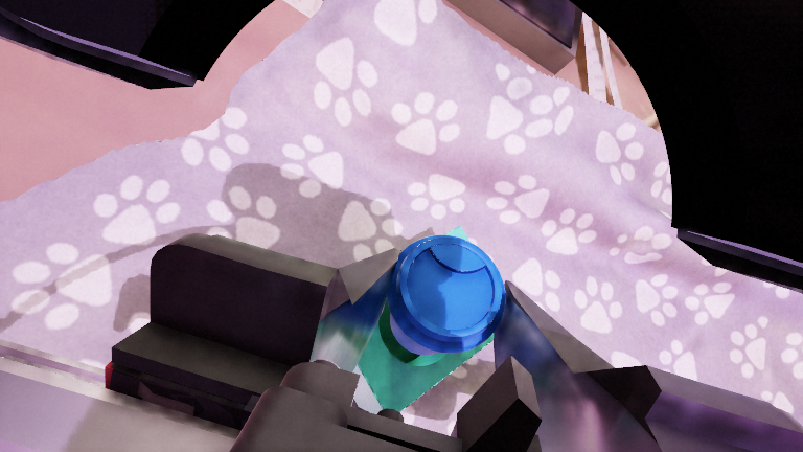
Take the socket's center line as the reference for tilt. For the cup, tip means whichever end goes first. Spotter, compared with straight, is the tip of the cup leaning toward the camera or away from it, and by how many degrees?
Away from the camera, 8°

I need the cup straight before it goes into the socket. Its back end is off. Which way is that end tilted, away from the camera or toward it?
Toward the camera.

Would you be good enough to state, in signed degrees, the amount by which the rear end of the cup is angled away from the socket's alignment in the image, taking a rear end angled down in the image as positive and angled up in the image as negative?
-12°
